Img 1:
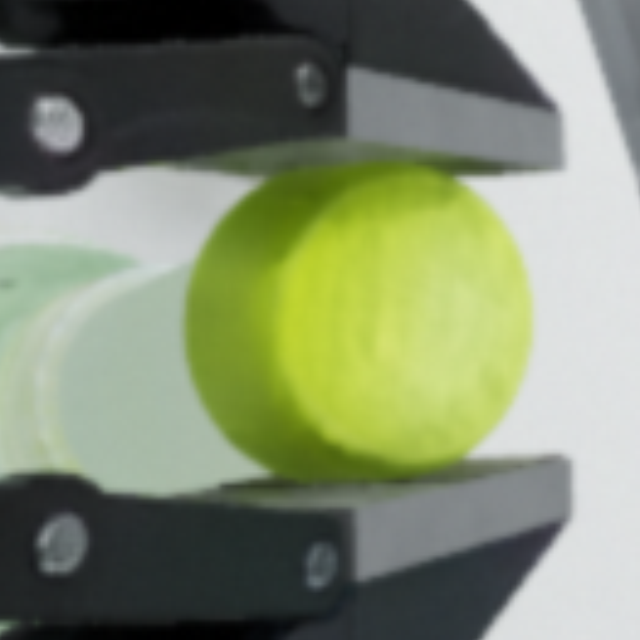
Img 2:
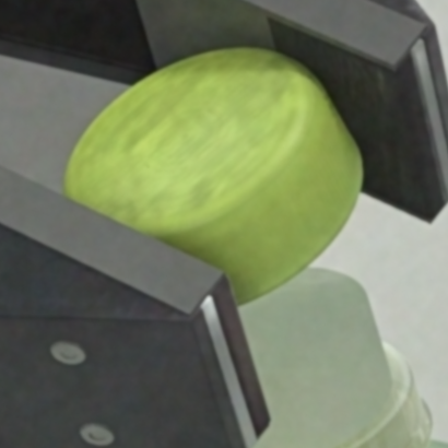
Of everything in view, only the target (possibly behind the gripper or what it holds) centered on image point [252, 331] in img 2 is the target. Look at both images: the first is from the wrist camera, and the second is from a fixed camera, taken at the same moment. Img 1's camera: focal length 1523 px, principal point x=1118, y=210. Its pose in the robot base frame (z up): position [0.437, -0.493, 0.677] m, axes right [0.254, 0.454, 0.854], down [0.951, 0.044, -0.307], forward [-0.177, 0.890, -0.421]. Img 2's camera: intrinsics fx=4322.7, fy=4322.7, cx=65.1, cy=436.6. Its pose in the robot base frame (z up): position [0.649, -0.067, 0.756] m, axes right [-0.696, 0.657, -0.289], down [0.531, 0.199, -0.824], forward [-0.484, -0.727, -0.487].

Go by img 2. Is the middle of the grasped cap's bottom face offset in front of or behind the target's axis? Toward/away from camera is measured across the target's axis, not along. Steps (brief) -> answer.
Img 2: leading end at x=229, y=216, target at x=252, y=331
Img 1: leading end at x=336, y=323, target at x=251, y=376
Let g be the gap along the axis, d the offset away from img 2's camera, and s the offset to the right in img 2
s ≈ 1.4 mm
In img 2 it looks 12.4 mm out along the axis: 0.88 g + 0.48 d = 12.4
In img 1 it looks -1.5 mm across the axis (down is positive): -0.83 d - 0.56 s = -1.5
Solving: g = 13.6 mm, d = 0.9 mm
Final answer: Behind
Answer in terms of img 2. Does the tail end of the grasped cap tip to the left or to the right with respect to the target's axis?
Left
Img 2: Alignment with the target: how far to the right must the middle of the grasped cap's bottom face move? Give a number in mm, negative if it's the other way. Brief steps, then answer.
Leading end at x=229, y=216, target at x=252, y=331
Gap along the axis ≈ 13.7 mm
Pushed straight on, it lands at x=263, y=323
Its miss has a component of 13.2 px to the right
Scale that way ≈ 9.28 px/mm
Offset = 13.2 / 9.28 = 1.4 mm
Final answer: -1.4
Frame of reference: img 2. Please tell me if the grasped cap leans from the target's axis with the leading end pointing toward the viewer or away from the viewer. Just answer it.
Away
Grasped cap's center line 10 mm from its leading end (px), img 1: x=408, y=318
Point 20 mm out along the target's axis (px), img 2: x=201, y=172
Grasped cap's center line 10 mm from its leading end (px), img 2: x=191, y=148
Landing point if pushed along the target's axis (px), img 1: x=250, y=360
